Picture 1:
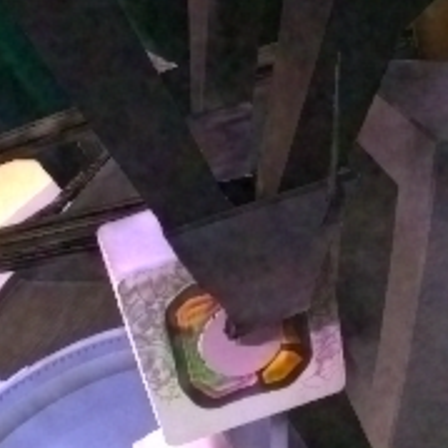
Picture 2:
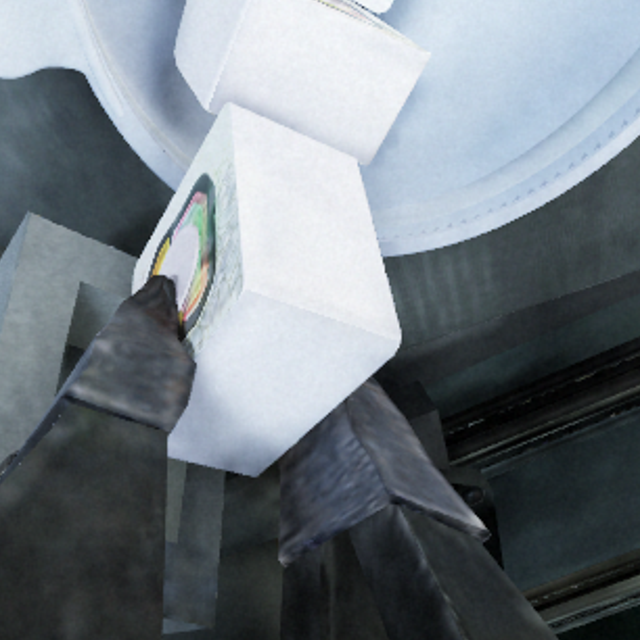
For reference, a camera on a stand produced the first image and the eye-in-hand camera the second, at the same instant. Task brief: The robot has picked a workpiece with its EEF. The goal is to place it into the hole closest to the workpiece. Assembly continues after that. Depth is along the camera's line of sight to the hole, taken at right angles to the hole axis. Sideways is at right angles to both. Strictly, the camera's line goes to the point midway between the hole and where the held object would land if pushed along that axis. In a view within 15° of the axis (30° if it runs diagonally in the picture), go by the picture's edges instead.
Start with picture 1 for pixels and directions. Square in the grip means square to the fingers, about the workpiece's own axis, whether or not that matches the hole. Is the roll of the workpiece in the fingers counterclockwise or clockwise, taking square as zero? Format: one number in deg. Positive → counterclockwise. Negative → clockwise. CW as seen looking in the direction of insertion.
4

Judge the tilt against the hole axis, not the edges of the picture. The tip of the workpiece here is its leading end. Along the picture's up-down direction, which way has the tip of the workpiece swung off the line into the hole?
Upward

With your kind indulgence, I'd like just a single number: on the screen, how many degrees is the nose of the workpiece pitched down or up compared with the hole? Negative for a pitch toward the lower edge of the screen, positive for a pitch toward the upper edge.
+13°

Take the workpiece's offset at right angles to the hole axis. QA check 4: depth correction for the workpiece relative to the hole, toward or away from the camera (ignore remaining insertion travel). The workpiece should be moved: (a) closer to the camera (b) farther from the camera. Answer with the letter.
a

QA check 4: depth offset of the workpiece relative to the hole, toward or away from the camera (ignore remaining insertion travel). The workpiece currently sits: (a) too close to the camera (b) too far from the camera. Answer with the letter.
b

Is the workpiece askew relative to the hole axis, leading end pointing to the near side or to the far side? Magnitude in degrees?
1° to the near side

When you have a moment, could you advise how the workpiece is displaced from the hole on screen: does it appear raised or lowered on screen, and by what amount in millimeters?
Lowered, 2.6 mm

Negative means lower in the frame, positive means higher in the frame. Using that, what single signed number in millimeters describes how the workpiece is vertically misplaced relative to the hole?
-2.6 mm
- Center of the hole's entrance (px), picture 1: (361, 262)
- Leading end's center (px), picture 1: (315, 280)
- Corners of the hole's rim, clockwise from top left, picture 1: (348, 132), (399, 186), (371, 393), (332, 320)
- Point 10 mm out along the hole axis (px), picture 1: (309, 266)
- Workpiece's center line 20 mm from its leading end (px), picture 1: (217, 311)
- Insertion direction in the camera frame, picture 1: [0.99, -0.11, 0.08]
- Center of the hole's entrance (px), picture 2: (126, 407)
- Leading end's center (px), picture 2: (188, 368)
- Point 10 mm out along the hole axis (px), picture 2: (154, 386)
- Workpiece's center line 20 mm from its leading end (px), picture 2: (246, 293)
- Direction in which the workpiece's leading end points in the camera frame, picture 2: [-0.43, 0.54, 0.73]
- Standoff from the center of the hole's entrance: 6.1 mm
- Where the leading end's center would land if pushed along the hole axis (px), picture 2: (171, 381)
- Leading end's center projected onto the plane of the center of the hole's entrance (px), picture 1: (345, 278)
